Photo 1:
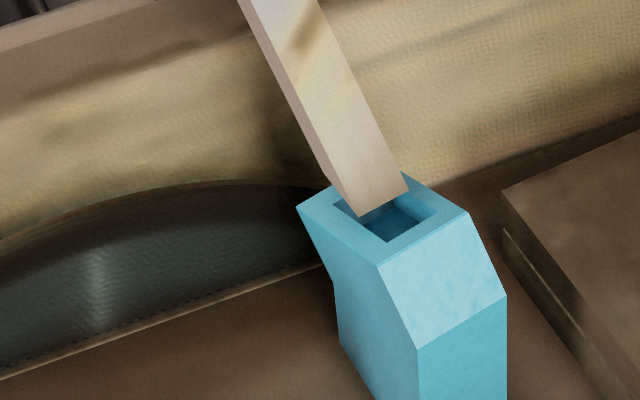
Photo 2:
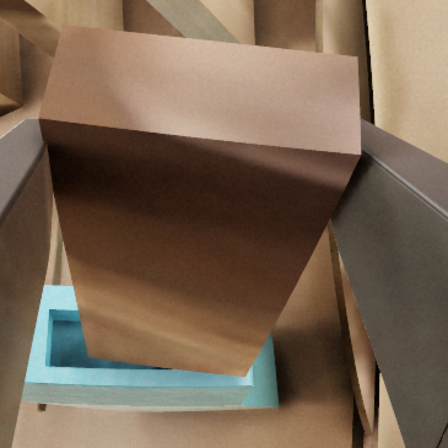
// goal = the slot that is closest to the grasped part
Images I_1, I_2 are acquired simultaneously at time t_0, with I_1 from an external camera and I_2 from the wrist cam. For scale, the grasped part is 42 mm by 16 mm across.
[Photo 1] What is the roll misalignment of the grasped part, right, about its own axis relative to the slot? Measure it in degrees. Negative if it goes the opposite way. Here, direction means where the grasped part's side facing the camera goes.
-7
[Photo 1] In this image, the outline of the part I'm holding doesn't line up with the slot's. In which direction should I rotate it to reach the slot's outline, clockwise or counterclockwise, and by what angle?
Counterclockwise, 7°.
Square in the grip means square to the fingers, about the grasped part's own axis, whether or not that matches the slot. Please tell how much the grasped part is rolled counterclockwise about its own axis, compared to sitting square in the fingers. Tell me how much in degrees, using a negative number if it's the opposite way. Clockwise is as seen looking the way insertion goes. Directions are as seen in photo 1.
-10
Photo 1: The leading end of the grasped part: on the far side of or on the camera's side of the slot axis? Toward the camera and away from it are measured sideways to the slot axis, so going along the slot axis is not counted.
far side
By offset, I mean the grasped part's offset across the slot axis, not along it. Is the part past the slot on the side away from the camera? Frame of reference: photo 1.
Yes
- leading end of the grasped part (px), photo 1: [364, 181]
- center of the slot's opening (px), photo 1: [383, 208]
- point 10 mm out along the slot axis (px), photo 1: [369, 178]
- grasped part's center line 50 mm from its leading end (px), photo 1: [291, 31]
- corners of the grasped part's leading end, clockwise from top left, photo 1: [323, 172], [370, 147], [409, 190], [358, 217]
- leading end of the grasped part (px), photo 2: [170, 340]
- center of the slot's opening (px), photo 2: [124, 340]
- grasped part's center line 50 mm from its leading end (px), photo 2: [180, 274]
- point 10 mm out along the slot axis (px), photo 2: [124, 329]
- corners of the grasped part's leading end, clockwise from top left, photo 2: [98, 302], [250, 321], [245, 377], [88, 357]
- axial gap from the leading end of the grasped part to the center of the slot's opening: 5 mm
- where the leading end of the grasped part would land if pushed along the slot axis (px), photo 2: [170, 344]
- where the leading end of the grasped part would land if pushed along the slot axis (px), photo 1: [371, 195]
